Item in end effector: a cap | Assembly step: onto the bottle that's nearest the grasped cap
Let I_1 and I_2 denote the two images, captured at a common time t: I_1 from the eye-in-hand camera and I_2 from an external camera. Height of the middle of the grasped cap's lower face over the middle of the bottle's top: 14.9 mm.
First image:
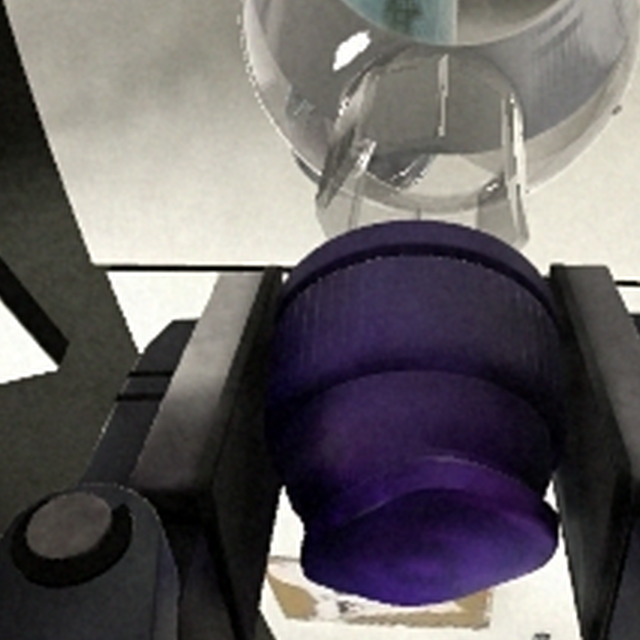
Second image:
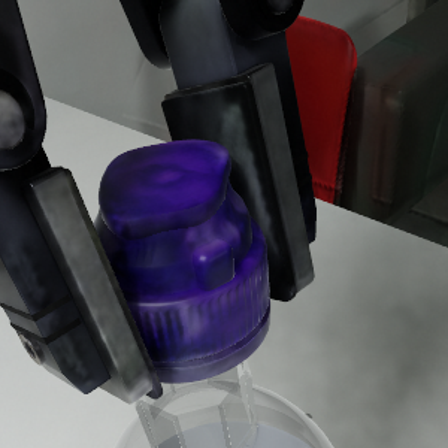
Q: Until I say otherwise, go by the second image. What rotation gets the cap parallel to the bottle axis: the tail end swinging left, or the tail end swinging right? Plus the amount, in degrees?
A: Left, 3 degrees
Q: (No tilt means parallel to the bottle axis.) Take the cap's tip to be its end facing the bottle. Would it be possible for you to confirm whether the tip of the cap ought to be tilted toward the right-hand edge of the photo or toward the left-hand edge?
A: It ought to be tilted toward the right-hand edge.
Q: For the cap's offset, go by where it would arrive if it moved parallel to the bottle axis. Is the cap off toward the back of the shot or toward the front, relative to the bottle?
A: Toward the front
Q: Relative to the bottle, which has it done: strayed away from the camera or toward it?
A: toward
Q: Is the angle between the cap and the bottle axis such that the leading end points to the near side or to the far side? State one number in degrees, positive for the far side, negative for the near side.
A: -3
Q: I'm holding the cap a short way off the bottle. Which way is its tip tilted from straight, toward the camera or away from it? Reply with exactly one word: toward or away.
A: toward
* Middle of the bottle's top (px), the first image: (422, 224)
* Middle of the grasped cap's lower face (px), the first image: (415, 329)
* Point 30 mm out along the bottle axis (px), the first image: (405, 425)
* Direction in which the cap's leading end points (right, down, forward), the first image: [-0.03, -0.78, 0.63]
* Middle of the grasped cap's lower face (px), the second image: (183, 323)
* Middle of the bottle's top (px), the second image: (187, 370)
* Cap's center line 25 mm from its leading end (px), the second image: (162, 197)
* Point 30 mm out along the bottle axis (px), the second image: (157, 251)
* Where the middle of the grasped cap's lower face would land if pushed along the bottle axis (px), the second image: (196, 376)
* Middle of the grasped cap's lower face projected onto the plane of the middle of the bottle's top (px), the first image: (423, 241)
